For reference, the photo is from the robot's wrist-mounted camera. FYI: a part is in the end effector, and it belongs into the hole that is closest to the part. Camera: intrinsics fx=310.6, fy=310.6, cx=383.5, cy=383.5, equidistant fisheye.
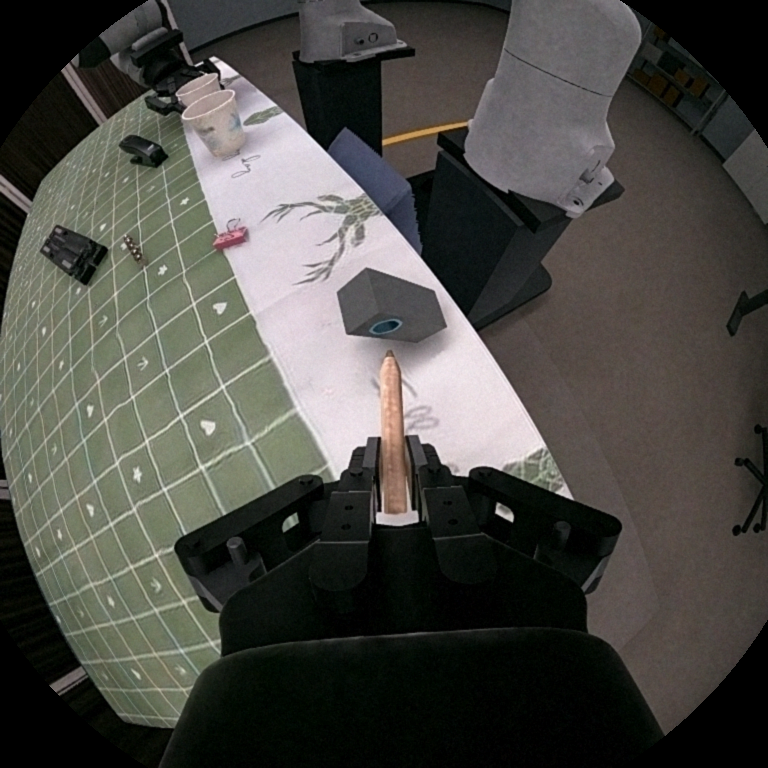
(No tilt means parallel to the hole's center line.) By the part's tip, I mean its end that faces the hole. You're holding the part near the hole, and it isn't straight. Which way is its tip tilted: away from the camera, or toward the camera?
away
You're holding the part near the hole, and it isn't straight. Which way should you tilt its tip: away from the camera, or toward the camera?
toward
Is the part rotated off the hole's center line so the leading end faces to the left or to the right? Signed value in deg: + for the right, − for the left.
12
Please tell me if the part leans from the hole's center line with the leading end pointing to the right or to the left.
Right
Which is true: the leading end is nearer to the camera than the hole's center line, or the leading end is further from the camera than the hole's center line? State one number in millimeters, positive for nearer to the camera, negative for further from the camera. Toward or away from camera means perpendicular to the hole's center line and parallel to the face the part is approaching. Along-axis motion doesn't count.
11.4
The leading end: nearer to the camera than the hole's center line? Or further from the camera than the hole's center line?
Nearer
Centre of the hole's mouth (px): (385, 327)
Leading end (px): (389, 350)
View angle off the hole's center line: 68 deg
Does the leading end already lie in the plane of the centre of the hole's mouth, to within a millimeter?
No
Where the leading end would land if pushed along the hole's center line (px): (381, 320)
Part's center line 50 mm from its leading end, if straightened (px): (412, 435)
